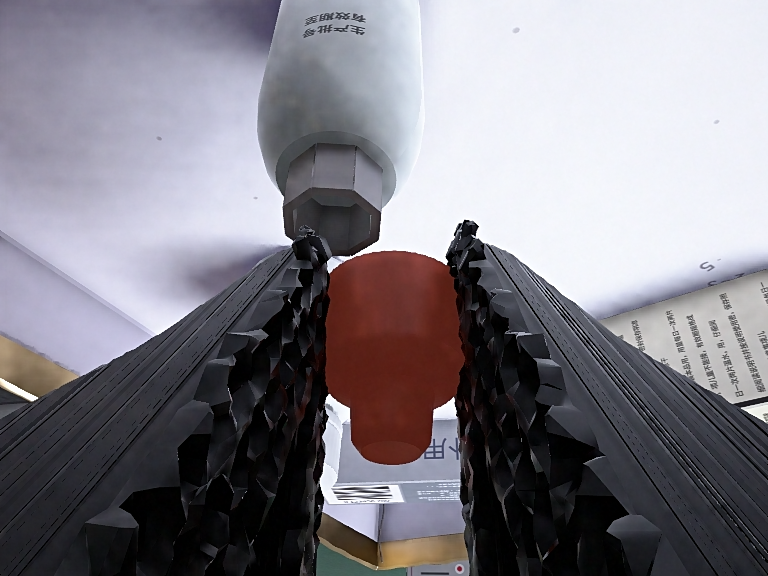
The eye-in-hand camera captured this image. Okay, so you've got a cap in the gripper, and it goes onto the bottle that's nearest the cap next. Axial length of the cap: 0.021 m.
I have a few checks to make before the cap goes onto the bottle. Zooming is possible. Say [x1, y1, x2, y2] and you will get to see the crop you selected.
[130, 50, 590, 510]
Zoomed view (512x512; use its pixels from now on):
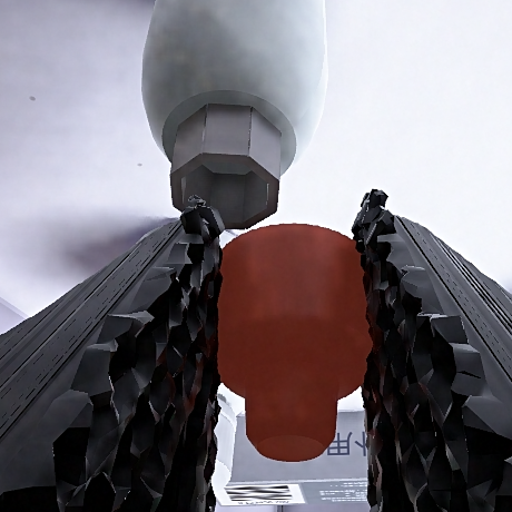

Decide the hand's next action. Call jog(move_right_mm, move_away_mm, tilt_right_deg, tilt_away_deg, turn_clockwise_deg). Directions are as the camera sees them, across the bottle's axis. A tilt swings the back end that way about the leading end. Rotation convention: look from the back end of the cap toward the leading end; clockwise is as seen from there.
jog(-8.9, -1.0, 0, -1, 0)

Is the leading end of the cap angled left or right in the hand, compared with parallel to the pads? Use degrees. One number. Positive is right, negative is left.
0.1
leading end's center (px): (293, 275)
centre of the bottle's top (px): (224, 194)
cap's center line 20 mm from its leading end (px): (290, 438)
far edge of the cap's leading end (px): (286, 320)
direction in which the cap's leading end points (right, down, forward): [0.02, -0.79, 0.61]
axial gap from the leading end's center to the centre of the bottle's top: 11.4 mm
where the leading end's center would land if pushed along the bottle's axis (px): (294, 204)
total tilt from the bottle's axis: 0.9°
